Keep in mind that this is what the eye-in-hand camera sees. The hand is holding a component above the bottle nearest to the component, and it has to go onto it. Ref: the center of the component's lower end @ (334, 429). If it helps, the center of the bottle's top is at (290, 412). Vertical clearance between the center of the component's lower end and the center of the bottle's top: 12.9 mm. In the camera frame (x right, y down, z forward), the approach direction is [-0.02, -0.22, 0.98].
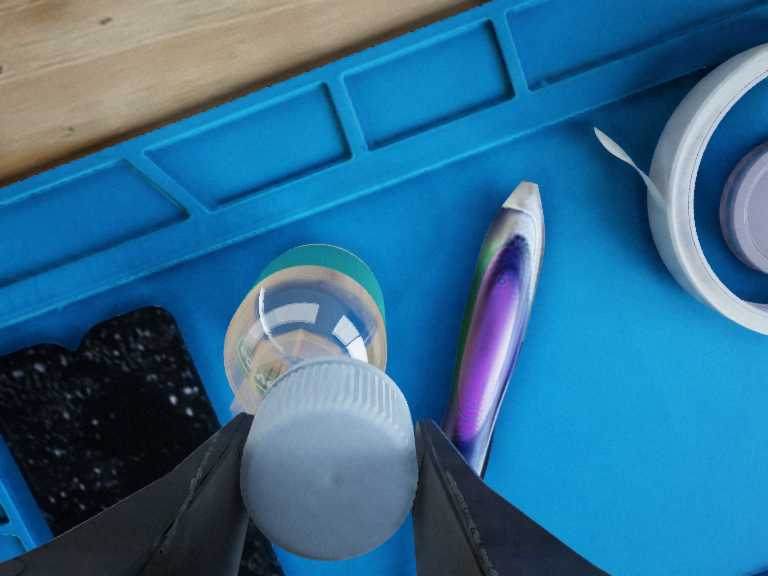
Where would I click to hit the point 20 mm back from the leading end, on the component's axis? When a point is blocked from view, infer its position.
(329, 475)
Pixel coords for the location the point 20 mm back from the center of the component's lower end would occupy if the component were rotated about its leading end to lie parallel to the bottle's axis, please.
(328, 476)
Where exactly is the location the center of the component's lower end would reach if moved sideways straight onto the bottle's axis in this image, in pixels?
(283, 436)
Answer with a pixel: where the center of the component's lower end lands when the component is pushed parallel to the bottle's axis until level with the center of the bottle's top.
(336, 406)
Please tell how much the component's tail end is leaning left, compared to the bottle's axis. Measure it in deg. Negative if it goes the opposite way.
-0.1
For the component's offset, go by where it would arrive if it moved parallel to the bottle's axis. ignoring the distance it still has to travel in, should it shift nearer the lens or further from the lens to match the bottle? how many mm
further from the lens, 3.3 mm
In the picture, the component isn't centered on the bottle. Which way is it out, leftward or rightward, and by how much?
Rightward, 9.7 mm
